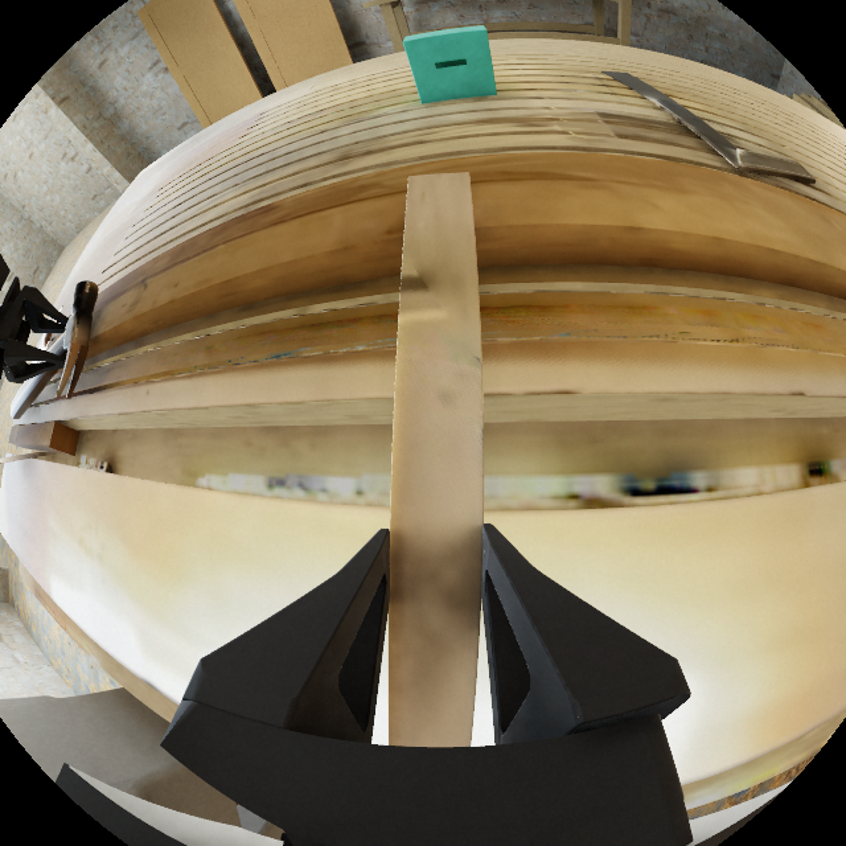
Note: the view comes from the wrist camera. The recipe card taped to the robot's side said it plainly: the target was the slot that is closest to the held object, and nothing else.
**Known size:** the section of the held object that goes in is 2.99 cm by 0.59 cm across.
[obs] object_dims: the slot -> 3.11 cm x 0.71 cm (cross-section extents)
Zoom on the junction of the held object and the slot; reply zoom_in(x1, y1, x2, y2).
zoom_in(190, 40, 620, 470)
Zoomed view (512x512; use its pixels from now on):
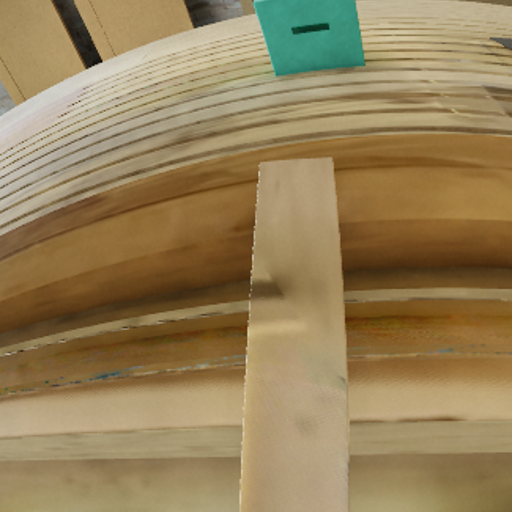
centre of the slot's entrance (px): (310, 28)
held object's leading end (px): (296, 163)
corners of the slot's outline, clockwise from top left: (291, 27), (328, 22), (329, 29), (293, 34)
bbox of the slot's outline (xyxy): [291, 22, 329, 34]
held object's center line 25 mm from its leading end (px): (296, 201)
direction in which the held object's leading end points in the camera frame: [0.02, -0.98, 0.22]
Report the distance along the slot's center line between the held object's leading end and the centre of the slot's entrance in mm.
Unclear when looking along the axis: roughly 222 to 264 mm. A look from the side would settle it.
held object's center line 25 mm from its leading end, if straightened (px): (296, 197)
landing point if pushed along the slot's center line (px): (296, 27)
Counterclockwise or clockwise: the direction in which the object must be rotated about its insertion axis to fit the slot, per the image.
counterclockwise
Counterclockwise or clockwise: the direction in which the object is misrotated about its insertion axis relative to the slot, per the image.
clockwise
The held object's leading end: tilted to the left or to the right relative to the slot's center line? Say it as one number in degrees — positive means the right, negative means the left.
-1
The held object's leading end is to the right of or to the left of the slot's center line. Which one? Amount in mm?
left, 11 mm
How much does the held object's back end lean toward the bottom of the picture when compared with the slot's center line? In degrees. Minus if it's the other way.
+5
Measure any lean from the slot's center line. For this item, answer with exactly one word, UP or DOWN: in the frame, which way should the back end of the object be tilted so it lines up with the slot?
UP
